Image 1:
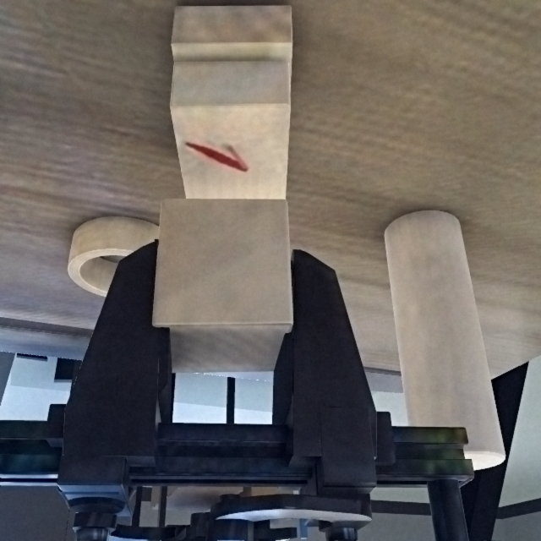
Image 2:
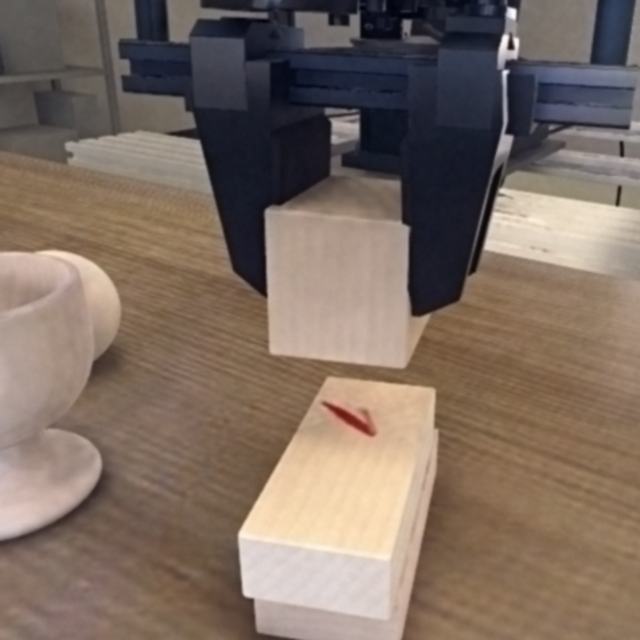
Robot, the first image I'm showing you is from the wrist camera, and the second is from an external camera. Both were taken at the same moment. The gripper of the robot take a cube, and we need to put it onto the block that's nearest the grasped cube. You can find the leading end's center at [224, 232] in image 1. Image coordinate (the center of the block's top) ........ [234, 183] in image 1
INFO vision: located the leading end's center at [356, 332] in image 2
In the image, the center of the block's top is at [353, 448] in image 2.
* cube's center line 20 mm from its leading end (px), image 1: [221, 306]
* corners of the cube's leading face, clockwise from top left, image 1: [159, 194], [287, 198], [278, 264], [170, 262]
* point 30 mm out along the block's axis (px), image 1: [232, 277]
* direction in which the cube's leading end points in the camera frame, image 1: [-0.01, -0.87, 0.49]
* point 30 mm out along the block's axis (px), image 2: [352, 324]
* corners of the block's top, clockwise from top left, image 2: [327, 374], [437, 387], [391, 558], [235, 534]
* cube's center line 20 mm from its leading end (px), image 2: [356, 246]
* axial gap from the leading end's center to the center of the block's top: 23.2 mm
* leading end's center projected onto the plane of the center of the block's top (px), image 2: [356, 421]
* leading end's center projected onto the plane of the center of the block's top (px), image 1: [226, 158]
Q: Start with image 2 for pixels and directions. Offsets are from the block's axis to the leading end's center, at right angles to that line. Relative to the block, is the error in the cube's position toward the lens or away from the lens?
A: Away from the lens
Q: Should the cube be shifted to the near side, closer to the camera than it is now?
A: Yes
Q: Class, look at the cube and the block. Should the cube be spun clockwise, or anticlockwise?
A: anticlockwise
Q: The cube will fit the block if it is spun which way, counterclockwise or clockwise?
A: counterclockwise
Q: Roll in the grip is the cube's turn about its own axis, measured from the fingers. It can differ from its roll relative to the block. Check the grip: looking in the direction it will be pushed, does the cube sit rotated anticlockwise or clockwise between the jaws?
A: It sits rotated anticlockwise between the jaws.
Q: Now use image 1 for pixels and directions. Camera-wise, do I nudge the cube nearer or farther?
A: farther
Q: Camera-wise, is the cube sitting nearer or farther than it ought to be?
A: nearer
